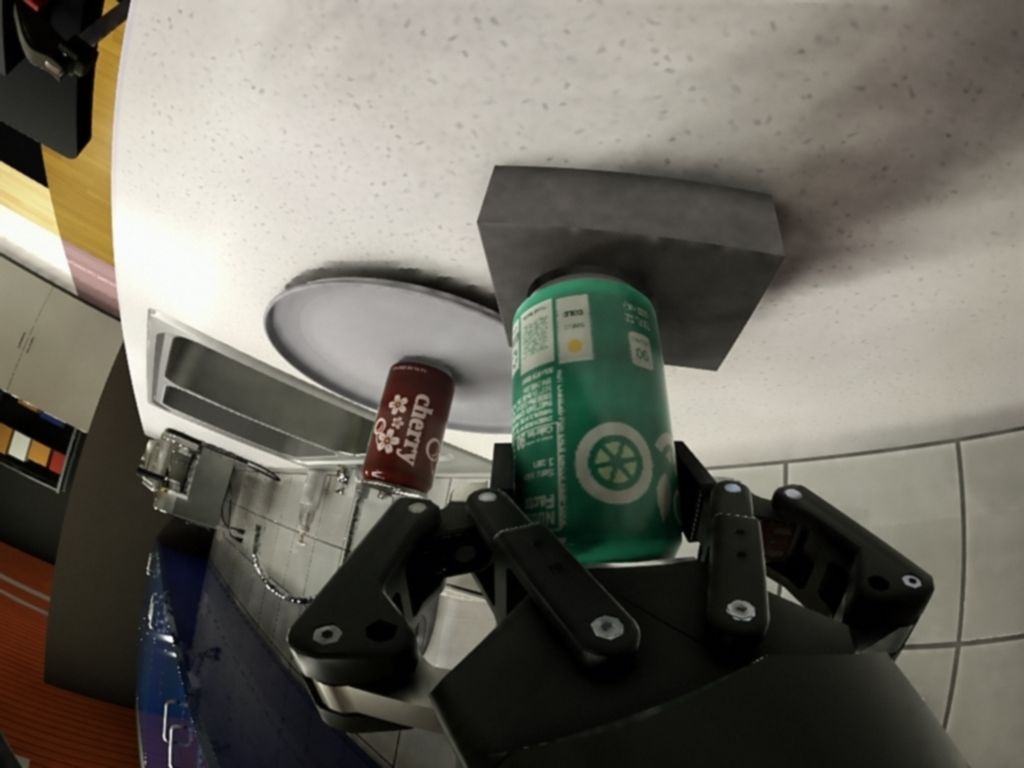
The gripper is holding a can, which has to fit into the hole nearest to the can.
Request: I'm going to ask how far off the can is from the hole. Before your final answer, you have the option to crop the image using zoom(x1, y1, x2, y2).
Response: zoom(200, 140, 770, 710)
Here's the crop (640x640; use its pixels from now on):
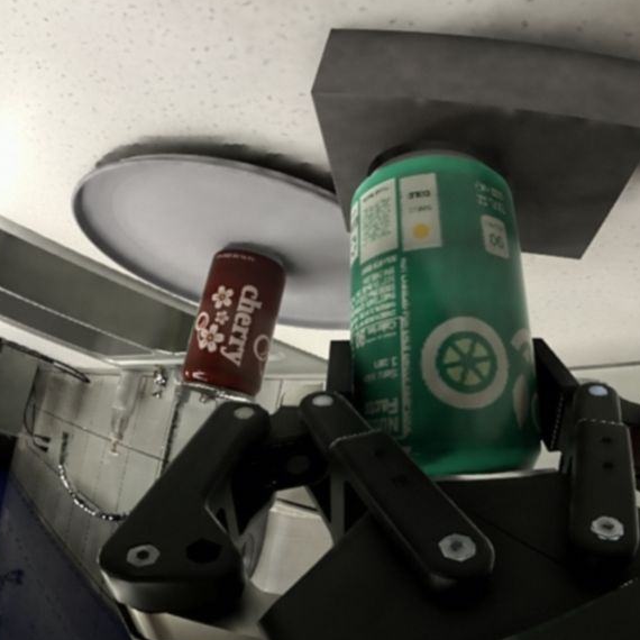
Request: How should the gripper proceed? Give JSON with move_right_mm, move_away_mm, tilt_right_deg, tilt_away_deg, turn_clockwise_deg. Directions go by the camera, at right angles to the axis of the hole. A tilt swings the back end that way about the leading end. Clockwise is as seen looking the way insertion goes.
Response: {"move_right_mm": 3.7, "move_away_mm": 12.7, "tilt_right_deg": -10, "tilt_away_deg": 1, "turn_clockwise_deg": 0}
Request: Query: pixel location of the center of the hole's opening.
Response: (440, 186)
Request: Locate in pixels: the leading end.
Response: (430, 187)
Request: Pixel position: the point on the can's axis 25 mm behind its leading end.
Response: (435, 248)
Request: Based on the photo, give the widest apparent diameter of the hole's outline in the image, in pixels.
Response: 147
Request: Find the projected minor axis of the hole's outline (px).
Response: 81
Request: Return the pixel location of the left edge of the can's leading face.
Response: (365, 188)
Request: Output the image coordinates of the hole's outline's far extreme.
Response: (435, 222)
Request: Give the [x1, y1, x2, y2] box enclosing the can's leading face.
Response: [366, 147, 494, 219]
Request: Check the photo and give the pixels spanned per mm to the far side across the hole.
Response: 1.4
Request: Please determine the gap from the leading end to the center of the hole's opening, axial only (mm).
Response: 9
